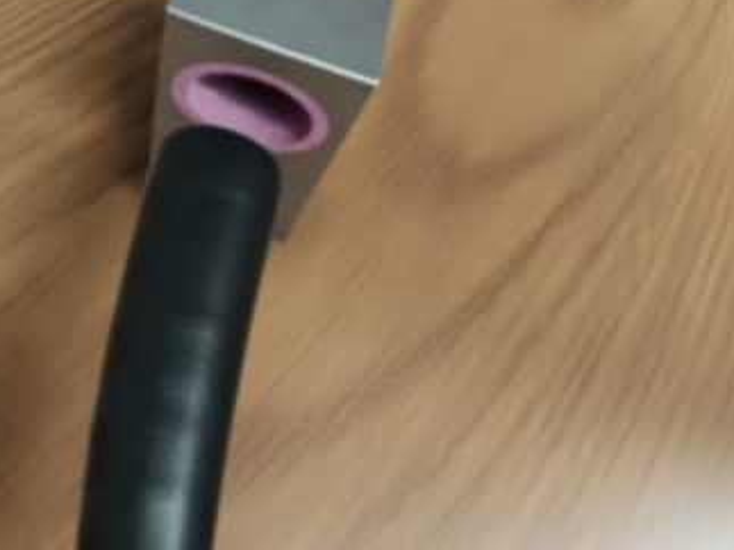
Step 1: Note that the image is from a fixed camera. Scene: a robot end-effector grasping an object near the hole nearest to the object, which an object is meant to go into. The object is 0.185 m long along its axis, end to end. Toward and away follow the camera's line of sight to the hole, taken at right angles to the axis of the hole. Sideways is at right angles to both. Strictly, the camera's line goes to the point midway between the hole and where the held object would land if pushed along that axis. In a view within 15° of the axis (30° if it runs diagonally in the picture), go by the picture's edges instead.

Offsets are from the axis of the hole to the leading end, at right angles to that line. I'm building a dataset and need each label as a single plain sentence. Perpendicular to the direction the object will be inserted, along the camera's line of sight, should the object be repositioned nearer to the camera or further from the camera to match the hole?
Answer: It should be repositioned further from the camera.

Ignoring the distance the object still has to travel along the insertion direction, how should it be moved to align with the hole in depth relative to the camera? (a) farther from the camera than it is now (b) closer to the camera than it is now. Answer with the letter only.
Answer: a

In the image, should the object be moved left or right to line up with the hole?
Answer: Right
